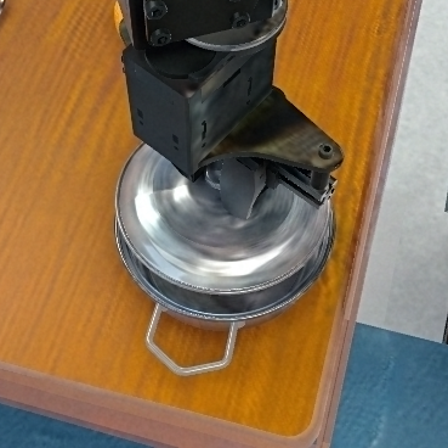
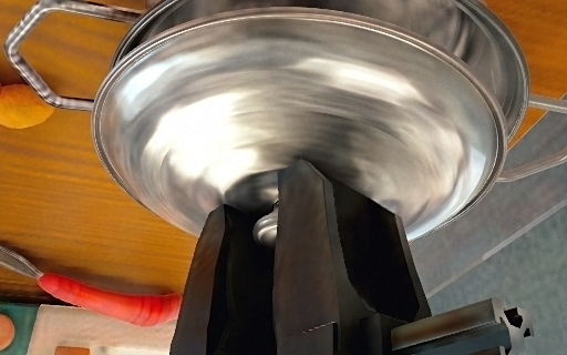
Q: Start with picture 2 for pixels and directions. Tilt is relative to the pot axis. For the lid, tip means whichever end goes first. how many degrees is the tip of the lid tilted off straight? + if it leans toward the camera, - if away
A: -2°

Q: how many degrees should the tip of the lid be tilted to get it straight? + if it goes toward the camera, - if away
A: +2°

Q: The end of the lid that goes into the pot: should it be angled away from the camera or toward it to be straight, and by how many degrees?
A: Toward the camera, 2°

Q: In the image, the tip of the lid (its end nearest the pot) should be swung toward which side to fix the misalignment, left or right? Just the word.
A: left

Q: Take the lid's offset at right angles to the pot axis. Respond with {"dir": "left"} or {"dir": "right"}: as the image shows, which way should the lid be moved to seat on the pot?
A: {"dir": "right"}
